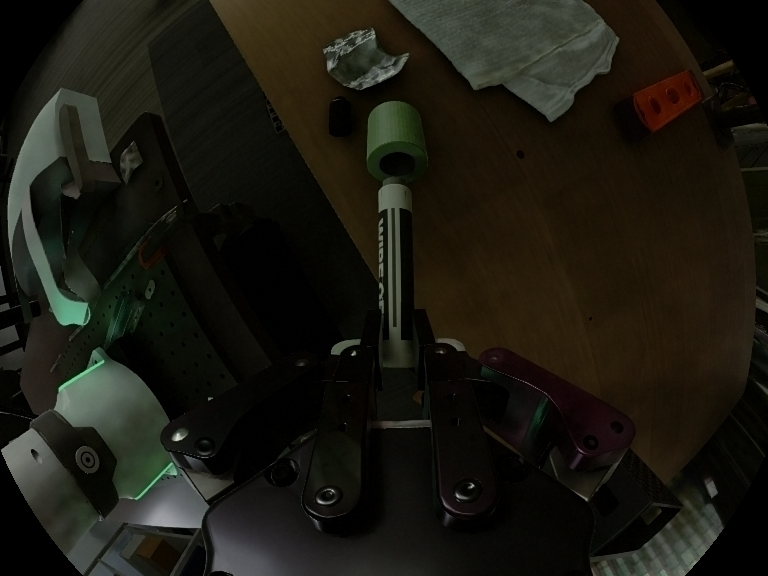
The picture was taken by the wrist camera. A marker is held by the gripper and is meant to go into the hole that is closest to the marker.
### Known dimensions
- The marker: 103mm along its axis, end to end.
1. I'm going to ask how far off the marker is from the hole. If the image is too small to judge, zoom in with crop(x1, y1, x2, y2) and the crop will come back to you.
crop(300, 110, 470, 280)
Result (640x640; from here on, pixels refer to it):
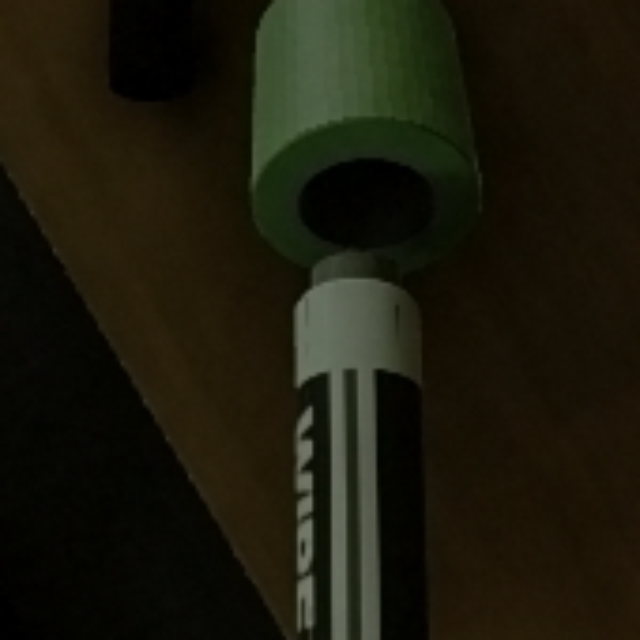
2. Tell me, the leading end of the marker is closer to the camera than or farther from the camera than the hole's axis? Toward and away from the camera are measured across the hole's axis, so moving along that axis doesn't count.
Farther
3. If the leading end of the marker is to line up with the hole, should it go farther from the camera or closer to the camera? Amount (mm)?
Closer, 3.6 mm
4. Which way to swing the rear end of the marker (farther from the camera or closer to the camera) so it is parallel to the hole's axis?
Closer
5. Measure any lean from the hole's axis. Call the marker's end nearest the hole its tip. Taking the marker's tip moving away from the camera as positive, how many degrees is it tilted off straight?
-13°
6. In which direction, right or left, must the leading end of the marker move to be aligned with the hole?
Right
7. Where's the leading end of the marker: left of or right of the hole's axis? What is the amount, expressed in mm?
Left, 2.0 mm
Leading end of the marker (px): (355, 248)
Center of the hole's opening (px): (367, 205)
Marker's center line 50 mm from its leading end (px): (361, 574)
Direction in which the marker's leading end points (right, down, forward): [0.00, -0.99, 0.15]
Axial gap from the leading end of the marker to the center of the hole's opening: 5.6 mm
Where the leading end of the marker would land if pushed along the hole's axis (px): (354, 222)
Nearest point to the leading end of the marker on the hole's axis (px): (368, 231)
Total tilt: 13°
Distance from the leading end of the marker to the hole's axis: 4.1 mm
